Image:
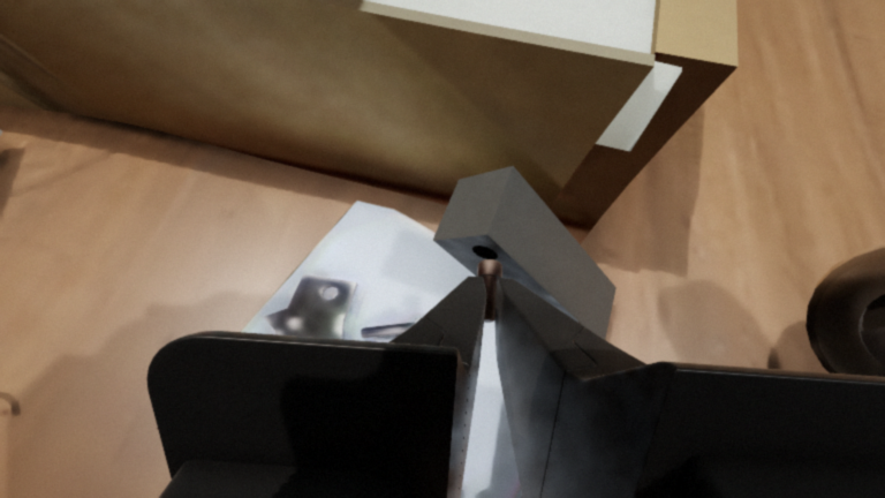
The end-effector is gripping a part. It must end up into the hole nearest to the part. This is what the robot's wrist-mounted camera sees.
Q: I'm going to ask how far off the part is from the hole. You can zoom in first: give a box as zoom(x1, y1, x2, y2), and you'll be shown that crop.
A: zoom(440, 200, 570, 330)
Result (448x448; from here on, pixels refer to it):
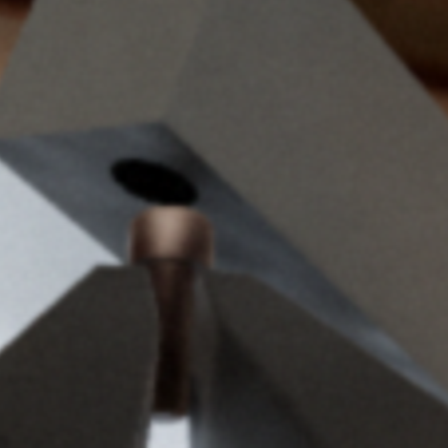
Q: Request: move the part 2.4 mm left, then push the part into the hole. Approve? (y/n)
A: No. Swing the part's tail end 16° left, pivoting on its leading end. Then make that move, and guide it straight in.
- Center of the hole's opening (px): [154, 183]
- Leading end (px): [172, 219]
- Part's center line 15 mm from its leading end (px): [162, 400]
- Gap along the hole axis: 2.7 mm
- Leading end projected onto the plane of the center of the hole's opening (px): [182, 191]
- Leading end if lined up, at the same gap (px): [143, 211]
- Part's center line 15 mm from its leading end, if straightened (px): [111, 387]
